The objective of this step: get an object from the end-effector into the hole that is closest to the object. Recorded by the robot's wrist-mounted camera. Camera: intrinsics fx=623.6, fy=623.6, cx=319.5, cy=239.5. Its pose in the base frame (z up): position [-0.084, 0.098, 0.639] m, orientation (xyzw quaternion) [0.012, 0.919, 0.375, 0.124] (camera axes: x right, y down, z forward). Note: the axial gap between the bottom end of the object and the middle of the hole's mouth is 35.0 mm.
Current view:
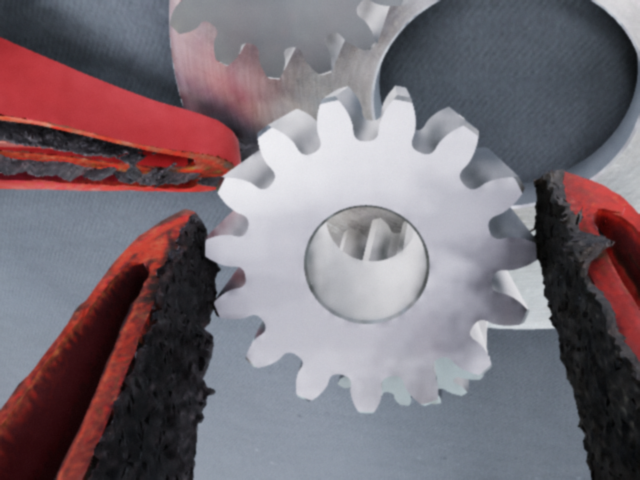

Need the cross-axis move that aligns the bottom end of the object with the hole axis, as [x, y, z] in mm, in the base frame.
[-19.7, 1.4, 0.0]
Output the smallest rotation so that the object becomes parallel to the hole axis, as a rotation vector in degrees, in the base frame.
[-28, 9, 0]
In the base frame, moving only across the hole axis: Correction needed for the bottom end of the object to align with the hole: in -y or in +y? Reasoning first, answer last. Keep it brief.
Move right ≈ 19.8 mm, along [-1.00, 0.09, 0.00]
Move away from the camera ≈ -0.4 mm, along [0.09, 1.00, 0.00]
y: 19.8 × 0.09 + -0.4 × 1.0 = 1.4 mm
Final answer: +y
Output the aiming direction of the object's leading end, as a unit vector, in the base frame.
[0.14, 0.46, -0.87]
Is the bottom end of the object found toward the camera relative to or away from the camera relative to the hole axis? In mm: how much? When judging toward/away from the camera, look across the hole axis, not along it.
Away, 0.4 mm
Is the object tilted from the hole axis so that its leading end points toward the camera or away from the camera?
Away
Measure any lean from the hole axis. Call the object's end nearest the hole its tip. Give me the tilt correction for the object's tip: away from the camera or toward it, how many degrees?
Toward the camera, 29°
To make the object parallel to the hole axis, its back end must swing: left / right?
Left
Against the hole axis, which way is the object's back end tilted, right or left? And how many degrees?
Right, 6 degrees
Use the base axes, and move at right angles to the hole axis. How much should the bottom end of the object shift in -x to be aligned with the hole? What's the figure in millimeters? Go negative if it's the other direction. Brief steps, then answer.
Move right ≈ 19.8 mm, along [-1.00, 0.09, 0.00]
Move away from the camera ≈ -0.4 mm, along [0.09, 1.00, 0.00]
x: 19.8 × -1.0 + -0.4 × 0.09 = -19.8 mm
Final answer: 19.8
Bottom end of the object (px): [371, 216]
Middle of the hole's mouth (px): [499, 110]
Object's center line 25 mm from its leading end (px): [366, 265]
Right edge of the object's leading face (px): [502, 231]
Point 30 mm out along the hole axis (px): [496, 210]
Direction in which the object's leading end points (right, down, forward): [0.11, -0.28, 0.95]
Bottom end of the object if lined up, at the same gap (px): [495, 231]
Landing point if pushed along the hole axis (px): [399, 102]
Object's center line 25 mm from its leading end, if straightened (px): [342, 338]
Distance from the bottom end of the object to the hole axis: 19.8 mm
